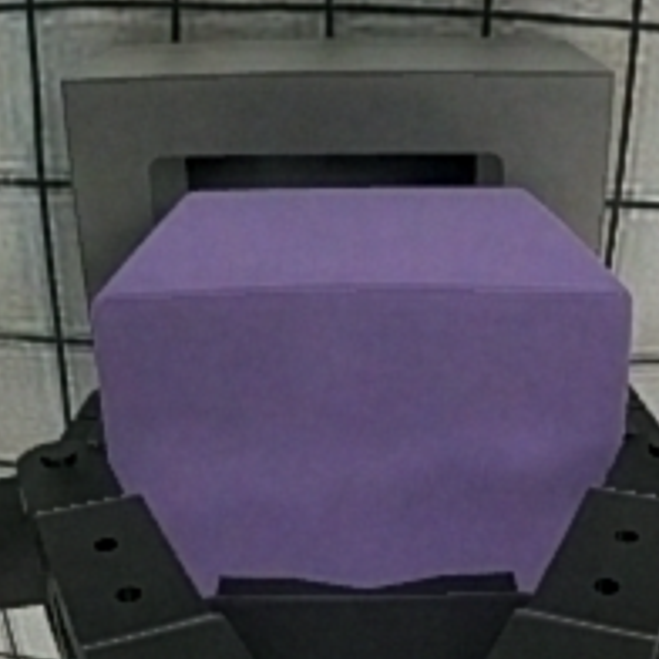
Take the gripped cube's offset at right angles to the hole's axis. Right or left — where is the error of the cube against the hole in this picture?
Right

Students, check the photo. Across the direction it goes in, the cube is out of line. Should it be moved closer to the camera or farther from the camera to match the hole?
Closer

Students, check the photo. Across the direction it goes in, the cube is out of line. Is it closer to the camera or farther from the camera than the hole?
Farther

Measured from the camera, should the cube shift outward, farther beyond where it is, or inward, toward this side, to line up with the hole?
Inward

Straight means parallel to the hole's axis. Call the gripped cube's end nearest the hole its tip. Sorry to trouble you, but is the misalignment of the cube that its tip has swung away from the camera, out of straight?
Yes
